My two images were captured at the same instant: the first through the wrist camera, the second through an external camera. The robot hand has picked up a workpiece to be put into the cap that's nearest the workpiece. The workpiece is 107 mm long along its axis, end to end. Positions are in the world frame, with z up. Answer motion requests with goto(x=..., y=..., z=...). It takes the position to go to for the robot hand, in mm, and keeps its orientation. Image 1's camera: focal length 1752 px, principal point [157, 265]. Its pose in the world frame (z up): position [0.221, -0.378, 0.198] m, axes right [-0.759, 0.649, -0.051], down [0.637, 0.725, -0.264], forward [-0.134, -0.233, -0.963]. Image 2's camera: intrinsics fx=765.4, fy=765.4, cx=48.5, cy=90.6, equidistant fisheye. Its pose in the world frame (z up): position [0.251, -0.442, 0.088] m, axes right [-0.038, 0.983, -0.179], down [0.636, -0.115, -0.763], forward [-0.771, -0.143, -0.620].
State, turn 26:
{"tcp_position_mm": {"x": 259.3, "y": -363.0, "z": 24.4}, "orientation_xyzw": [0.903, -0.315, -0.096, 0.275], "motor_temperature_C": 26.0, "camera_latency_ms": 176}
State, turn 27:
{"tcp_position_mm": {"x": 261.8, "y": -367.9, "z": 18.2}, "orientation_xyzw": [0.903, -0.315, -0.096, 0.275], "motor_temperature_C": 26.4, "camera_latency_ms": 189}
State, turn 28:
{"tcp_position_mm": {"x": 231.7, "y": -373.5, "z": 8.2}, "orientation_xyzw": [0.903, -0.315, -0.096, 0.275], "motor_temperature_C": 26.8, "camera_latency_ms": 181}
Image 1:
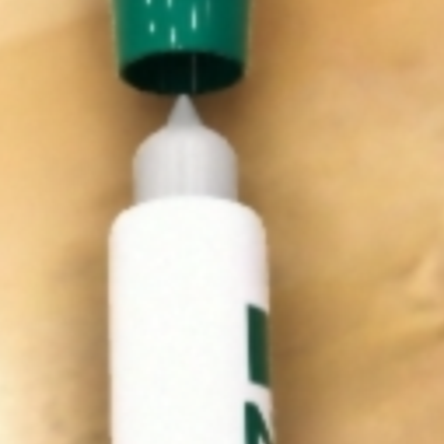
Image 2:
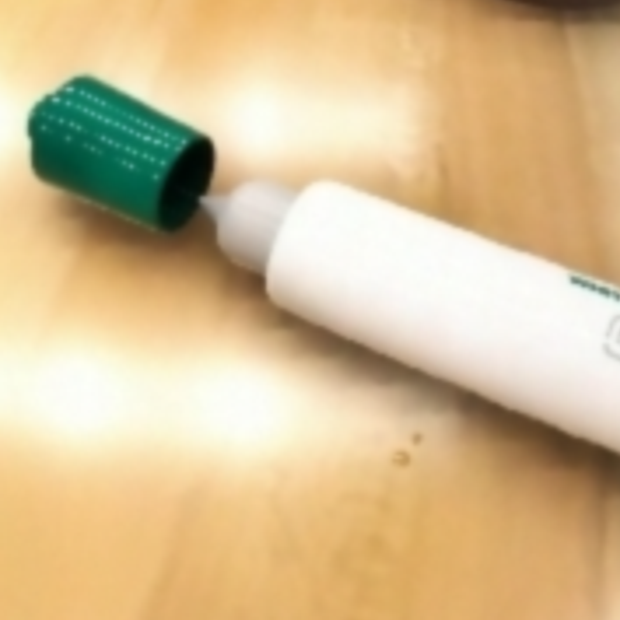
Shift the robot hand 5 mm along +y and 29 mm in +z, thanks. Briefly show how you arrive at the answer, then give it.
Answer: Now at {"x": 231.7, "y": -373.5, "z": 8.2}
Move by {"x": 0.0, "y": 5.0, "z": 29.0}
x: 231.7 + 0.0 = 231.7
y: -373.5 + 5.0 = -368.5
z: 8.2 + 29.0 = 37.2
Answer: goto(x=231.7, y=-368.5, z=37.2)

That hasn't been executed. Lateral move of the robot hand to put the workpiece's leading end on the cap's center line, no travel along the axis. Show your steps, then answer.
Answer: Now at {"x": 231.7, "y": -373.5, "z": 8.2}
Move by {"x": 0.0, "y": 0.0, "z": 1.8}
x: 231.7 + 0.0 = 231.7
y: -373.5 + 0.0 = -373.5
z: 8.2 + 1.8 = 10.0
Answer: goto(x=231.7, y=-373.5, z=10.0)
